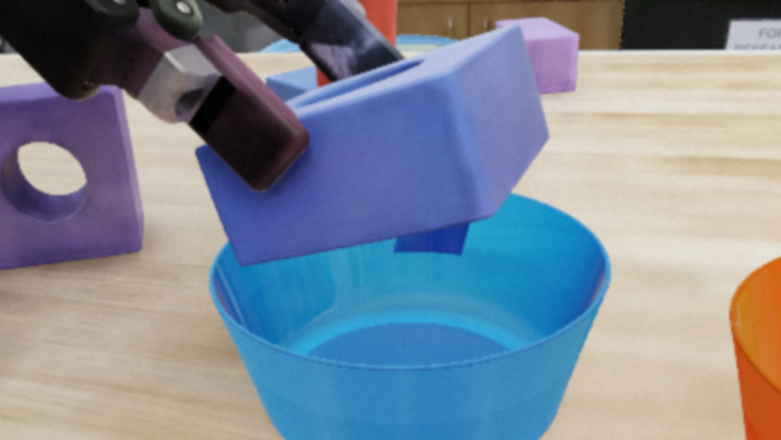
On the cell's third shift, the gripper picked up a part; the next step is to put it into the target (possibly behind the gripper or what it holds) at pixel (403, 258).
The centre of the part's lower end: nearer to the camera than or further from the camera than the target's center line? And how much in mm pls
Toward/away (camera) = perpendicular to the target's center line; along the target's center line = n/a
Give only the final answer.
Further, 6 mm

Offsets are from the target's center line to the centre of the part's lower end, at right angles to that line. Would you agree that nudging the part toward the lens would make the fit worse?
No

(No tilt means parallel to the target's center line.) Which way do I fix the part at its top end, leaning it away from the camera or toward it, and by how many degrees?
Toward the camera, 9°

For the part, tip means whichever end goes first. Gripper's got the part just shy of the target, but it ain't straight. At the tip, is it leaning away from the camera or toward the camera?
Toward

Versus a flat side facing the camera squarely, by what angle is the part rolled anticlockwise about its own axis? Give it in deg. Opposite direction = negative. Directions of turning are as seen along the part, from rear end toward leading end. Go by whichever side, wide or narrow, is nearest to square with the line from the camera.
-24

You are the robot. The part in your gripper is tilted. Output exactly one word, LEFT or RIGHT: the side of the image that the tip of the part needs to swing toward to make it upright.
LEFT

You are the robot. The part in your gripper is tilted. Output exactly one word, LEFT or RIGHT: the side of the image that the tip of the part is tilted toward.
RIGHT

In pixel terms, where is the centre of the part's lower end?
(402, 202)

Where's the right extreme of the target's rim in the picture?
(602, 252)

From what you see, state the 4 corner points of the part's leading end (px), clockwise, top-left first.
(237, 273), (341, 189), (552, 136), (494, 222)

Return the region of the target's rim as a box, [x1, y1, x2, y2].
[214, 188, 604, 364]

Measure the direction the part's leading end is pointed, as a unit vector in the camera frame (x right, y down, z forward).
[0.34, 0.90, 0.28]

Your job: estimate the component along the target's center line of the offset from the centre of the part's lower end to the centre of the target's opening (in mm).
16 mm

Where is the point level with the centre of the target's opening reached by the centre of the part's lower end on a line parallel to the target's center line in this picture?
(403, 250)
